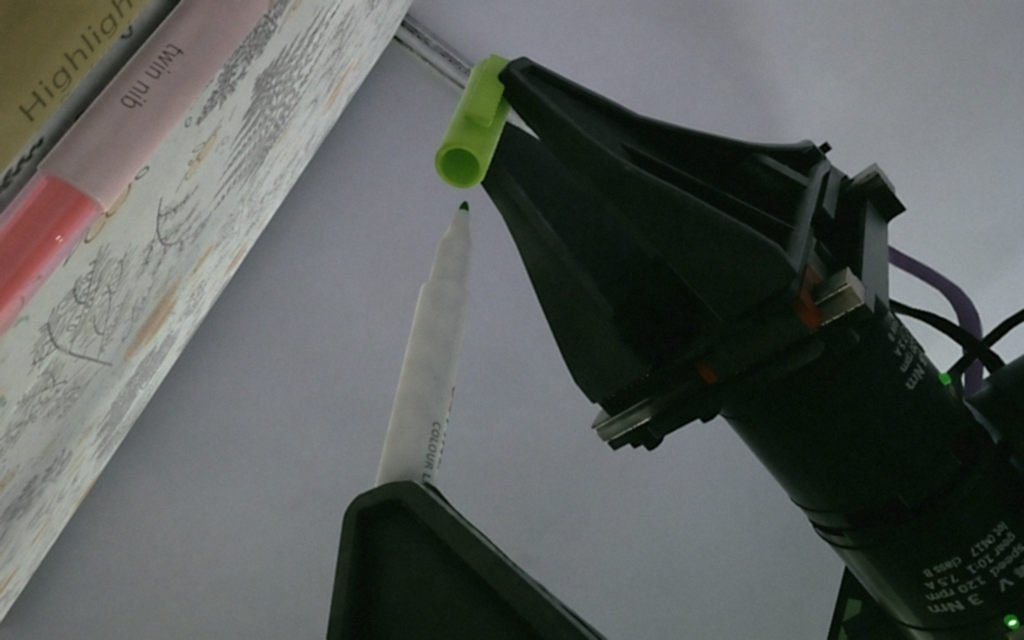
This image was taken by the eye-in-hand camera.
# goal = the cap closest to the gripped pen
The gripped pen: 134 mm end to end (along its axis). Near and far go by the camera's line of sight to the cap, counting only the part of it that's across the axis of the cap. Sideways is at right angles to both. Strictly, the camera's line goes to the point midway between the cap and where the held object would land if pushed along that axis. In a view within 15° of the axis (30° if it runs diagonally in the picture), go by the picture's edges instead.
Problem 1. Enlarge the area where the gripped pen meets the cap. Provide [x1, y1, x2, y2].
[370, 120, 570, 320]
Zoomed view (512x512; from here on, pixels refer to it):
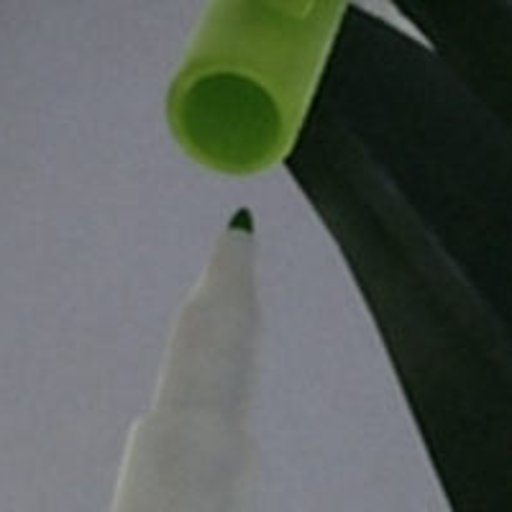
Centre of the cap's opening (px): [230, 118]
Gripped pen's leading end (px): [244, 208]
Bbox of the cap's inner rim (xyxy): [180, 72, 280, 162]
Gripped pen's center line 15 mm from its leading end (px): [214, 353]
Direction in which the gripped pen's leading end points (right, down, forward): [0.13, -0.86, 0.49]
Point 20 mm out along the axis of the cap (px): [171, 256]
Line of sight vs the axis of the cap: 33°
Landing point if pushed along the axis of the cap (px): [249, 195]
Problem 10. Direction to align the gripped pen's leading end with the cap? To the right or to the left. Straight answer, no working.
Left
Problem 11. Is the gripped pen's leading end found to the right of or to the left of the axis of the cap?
Right
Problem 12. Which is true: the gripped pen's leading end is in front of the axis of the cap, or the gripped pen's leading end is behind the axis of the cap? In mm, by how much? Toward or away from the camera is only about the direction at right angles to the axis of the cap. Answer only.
6.4 mm behind
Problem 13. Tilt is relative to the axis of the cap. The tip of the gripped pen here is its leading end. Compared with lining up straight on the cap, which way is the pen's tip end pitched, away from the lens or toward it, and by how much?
Toward the lens, 16°
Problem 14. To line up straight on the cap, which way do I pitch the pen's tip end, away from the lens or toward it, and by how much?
Away from the lens, 16°
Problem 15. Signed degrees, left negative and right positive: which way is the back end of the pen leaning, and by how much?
+8°
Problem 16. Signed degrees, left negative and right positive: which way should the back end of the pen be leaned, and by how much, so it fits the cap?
-8°
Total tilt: 17°
